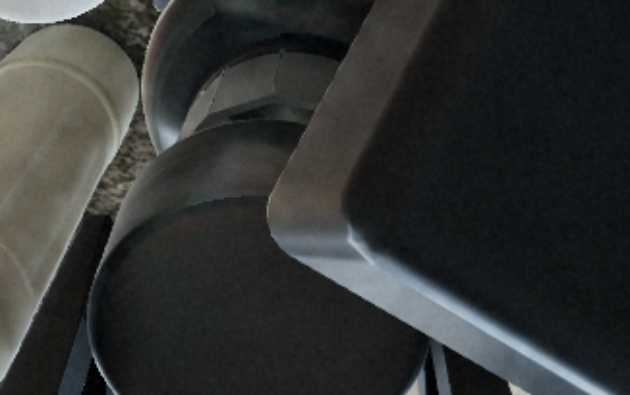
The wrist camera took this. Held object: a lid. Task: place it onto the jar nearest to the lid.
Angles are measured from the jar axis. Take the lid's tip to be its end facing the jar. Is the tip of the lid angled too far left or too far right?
Too far left
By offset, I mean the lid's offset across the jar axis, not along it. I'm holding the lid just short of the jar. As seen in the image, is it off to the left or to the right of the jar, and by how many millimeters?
To the left, 2.0 mm
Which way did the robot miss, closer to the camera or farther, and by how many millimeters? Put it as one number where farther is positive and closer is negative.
+1.8 mm
